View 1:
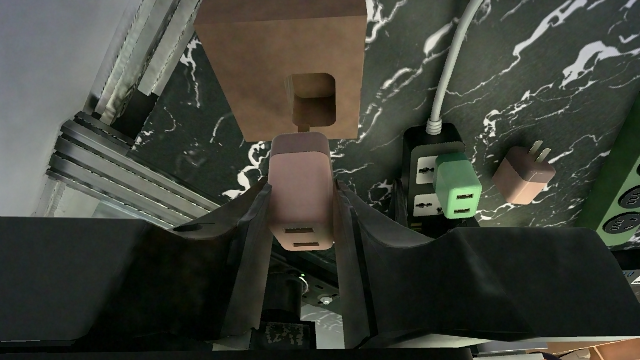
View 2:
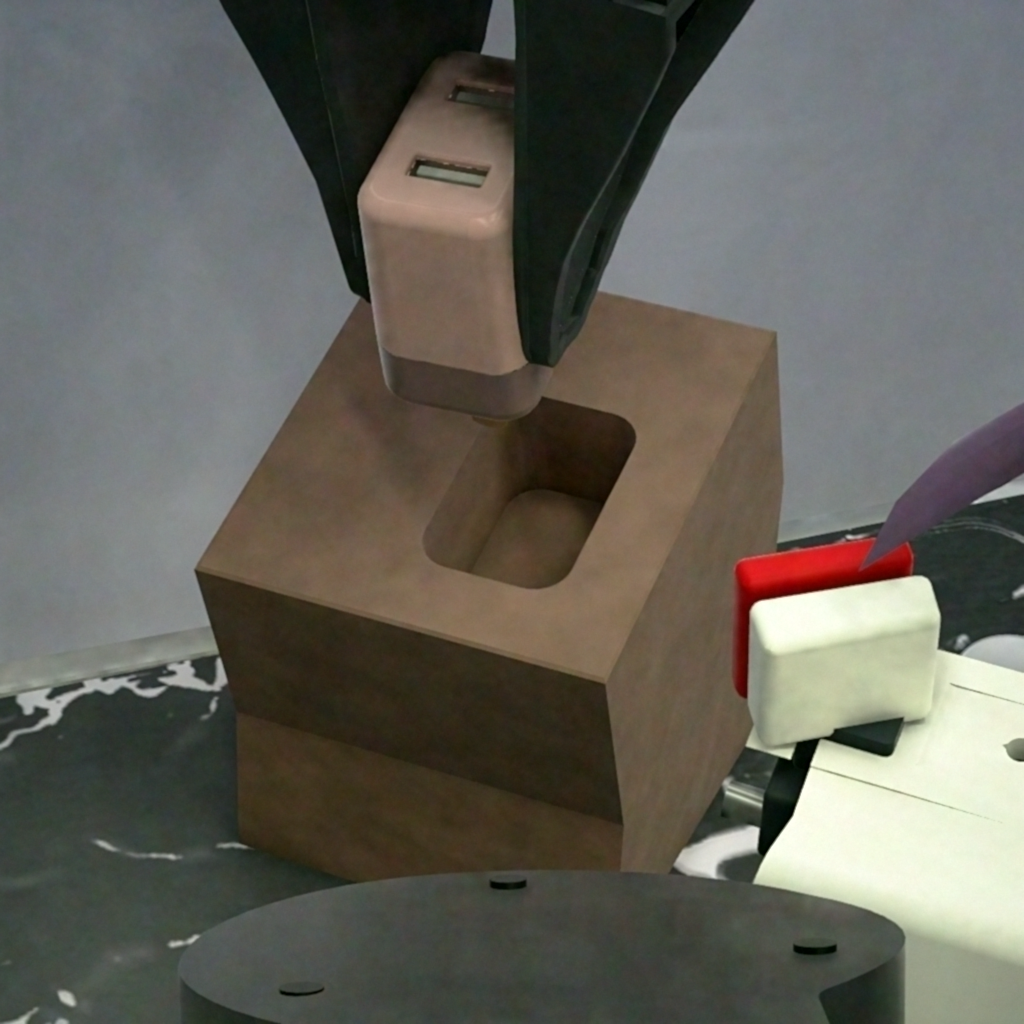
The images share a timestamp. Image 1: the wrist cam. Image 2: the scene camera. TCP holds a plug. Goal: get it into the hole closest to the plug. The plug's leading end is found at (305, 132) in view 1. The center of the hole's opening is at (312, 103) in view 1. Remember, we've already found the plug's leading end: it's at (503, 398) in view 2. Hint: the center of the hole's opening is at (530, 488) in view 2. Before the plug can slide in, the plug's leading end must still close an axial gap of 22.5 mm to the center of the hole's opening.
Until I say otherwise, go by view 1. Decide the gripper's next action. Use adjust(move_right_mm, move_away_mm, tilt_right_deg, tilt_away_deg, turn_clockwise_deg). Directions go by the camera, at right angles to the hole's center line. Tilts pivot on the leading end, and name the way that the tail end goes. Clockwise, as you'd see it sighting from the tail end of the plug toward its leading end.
adjust(2.9, 0.1, 0, 1, 4)
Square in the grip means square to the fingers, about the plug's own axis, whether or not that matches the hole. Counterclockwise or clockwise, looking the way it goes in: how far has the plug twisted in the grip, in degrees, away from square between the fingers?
counterclockwise, 9 degrees
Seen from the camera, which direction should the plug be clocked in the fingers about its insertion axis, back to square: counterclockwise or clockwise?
clockwise
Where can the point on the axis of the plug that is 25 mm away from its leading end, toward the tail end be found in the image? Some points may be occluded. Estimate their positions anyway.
(304, 170)
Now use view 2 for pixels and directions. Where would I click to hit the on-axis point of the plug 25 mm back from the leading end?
(489, 295)
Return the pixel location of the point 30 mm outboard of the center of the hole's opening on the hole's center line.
(513, 374)
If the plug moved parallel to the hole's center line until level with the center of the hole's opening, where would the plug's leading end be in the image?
(516, 483)
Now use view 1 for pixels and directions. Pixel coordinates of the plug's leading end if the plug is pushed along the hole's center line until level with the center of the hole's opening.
(307, 102)
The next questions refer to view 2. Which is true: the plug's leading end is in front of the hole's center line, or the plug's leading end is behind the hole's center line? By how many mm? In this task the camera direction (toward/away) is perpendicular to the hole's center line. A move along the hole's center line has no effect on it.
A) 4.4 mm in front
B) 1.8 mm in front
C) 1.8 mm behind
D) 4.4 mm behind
C
